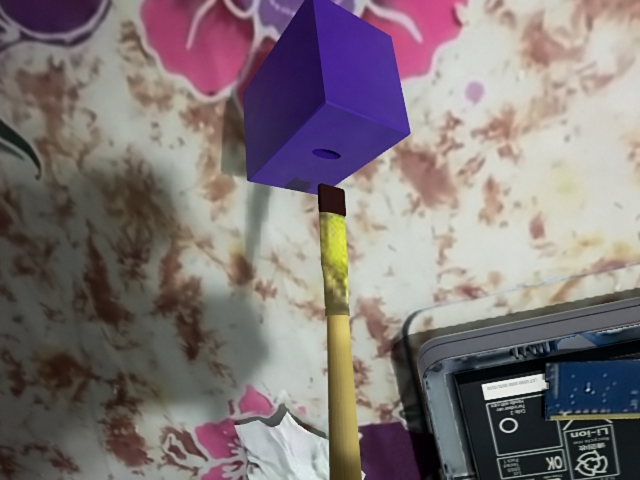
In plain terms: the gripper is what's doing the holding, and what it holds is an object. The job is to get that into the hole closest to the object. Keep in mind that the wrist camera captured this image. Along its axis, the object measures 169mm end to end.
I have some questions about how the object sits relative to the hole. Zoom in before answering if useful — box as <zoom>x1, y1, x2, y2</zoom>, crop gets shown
<zoom>200, 80, 420, 300</zoom>
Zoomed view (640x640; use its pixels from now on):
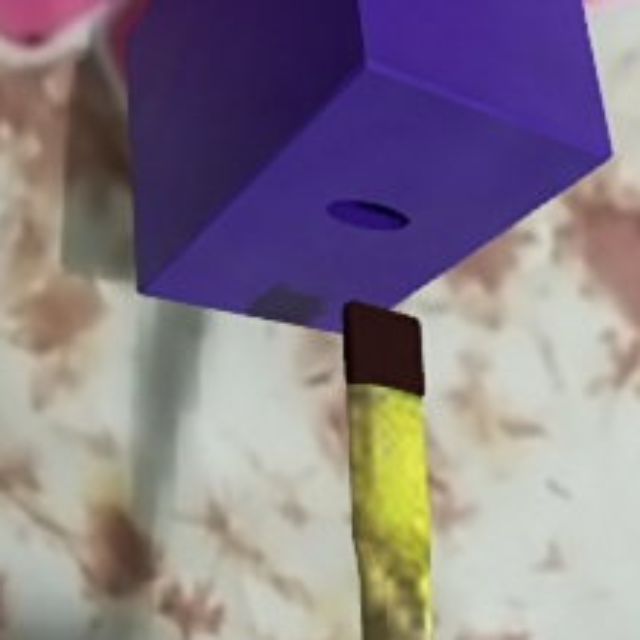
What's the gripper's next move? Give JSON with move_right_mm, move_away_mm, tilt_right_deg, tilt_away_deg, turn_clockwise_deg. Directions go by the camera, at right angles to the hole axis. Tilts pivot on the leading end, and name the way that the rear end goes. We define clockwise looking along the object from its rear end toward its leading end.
{"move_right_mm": -0.2, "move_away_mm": 1.6, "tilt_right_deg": 4, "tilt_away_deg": 1, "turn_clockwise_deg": 0}
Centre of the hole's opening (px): (367, 215)
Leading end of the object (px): (381, 310)
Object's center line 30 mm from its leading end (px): (394, 577)
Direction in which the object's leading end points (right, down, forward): [-0.04, -0.95, 0.31]
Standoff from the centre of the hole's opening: 12.8 mm
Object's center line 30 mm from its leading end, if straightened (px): (413, 577)
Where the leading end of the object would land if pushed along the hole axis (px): (368, 208)
